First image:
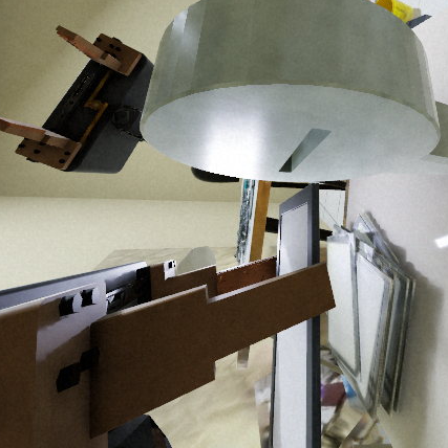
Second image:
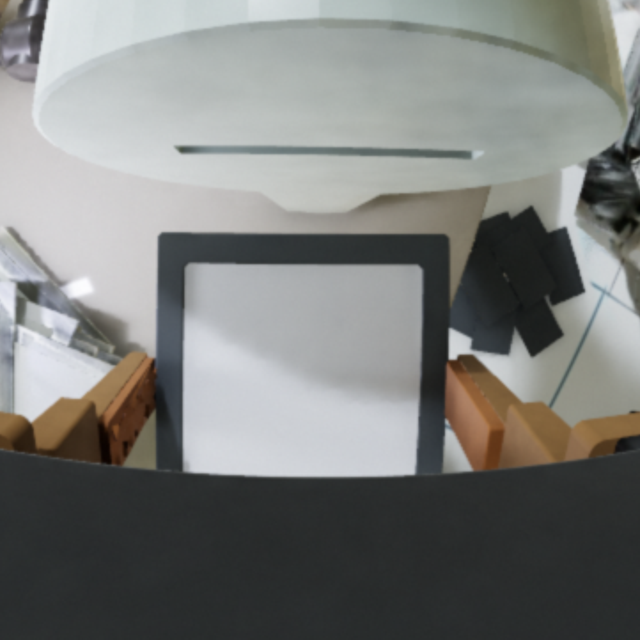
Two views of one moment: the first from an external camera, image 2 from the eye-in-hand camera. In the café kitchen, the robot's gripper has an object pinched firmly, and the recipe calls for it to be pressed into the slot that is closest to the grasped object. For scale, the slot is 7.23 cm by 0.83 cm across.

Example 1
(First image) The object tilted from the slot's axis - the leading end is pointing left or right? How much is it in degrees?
0°
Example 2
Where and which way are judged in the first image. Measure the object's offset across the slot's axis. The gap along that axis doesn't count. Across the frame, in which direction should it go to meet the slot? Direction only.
right
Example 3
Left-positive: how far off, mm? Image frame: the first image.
1.5 mm
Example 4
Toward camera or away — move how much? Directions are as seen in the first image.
5.5 mm toward the camera.
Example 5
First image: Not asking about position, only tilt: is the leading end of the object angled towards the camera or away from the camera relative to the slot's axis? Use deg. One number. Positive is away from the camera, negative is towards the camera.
1
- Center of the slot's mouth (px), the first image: (298, 156)
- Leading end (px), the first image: (294, 196)
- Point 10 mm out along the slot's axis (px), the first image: (298, 175)
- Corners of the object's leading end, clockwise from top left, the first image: (279, 204), (311, 182), (319, 183), (284, 204)
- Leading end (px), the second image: (304, 233)
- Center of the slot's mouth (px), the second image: (330, 151)
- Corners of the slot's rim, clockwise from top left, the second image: (172, 145), (485, 151), (475, 159), (180, 153)
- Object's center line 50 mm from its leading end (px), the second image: (300, 450)
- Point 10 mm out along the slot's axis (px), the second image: (329, 193)
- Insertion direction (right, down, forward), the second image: [0.03, -0.99, 0.12]
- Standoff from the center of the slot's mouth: 19.3 mm
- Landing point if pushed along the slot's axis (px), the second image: (305, 150)
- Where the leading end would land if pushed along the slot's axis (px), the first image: (295, 159)
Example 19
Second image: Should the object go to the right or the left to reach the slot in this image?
The right
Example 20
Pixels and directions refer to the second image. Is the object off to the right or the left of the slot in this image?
The left
